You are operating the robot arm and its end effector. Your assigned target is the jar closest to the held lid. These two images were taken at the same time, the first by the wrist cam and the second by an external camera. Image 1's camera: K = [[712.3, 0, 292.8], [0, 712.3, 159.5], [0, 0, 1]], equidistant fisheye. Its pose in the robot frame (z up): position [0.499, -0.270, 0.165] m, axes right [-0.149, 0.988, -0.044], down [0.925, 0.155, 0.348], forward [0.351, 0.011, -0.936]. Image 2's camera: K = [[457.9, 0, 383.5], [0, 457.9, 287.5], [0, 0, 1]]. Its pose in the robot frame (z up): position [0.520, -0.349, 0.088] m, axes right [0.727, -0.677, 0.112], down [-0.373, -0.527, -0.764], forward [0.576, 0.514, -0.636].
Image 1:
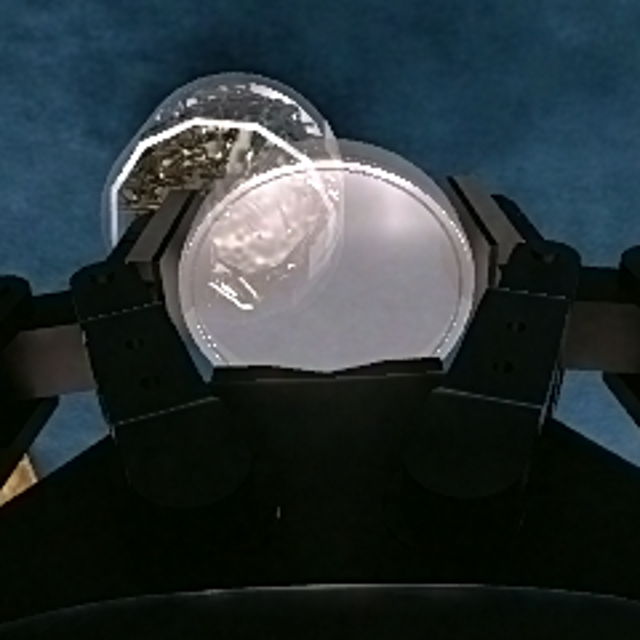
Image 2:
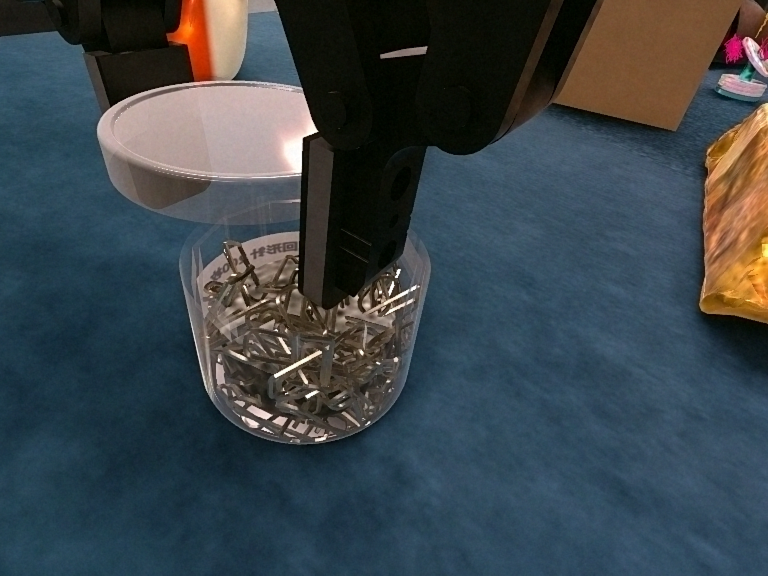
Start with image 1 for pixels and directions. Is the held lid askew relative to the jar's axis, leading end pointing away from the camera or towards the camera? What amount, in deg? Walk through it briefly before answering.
If it were straight, the held lid would be seen about 30° from end-on
It's seen about 29° from end-on
Its tail end leans 30 - 29 = 1° towards the camera, so its leading end points away from the camera
=> 1° away
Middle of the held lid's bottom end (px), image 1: [326, 273]
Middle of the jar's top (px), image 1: [220, 228]
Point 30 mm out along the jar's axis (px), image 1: [197, 300]
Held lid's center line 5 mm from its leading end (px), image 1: [326, 286]
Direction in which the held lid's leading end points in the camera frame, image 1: [0.03, -0.35, 0.94]
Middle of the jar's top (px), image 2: [310, 254]
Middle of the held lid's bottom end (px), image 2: [249, 158]
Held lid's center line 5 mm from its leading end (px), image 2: [247, 137]
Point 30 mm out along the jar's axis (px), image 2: [312, 121]
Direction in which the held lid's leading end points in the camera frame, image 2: [-0.10, 0.77, 0.63]
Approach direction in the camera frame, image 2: [-0.11, 0.76, 0.64]
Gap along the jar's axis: 13.5 mm
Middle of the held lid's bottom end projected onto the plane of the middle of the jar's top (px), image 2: [253, 209]
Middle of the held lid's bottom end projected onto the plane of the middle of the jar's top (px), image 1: [326, 243]
